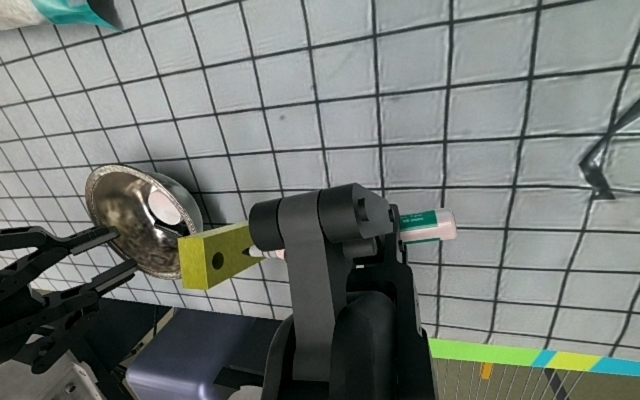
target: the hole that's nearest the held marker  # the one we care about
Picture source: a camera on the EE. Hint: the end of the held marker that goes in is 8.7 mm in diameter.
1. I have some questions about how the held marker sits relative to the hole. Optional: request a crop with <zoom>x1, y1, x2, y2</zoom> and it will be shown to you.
<zoom>180, 200, 280, 300</zoom>
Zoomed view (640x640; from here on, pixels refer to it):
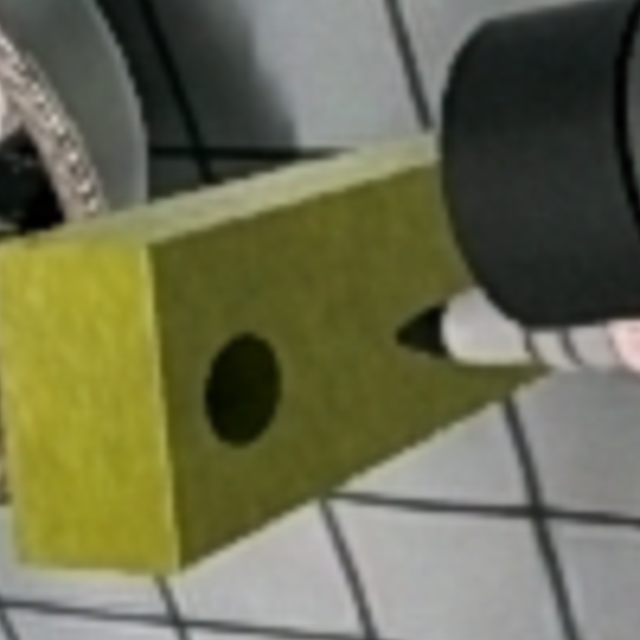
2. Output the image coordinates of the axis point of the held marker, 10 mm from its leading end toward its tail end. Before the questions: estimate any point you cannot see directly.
[478, 325]
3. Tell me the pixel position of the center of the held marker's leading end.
[398, 337]
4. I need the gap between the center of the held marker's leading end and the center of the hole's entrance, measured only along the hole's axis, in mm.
24.4 mm
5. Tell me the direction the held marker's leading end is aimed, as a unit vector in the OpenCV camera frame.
[-0.93, 0.18, 0.33]
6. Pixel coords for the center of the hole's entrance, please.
[243, 389]
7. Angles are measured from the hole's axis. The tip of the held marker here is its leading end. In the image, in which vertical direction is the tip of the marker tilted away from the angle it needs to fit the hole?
Down
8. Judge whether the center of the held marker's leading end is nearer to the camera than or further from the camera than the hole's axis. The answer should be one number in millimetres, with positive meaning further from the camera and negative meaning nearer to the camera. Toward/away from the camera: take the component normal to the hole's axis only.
-6.2
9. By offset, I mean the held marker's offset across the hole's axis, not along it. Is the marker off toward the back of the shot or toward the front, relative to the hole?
Toward the front
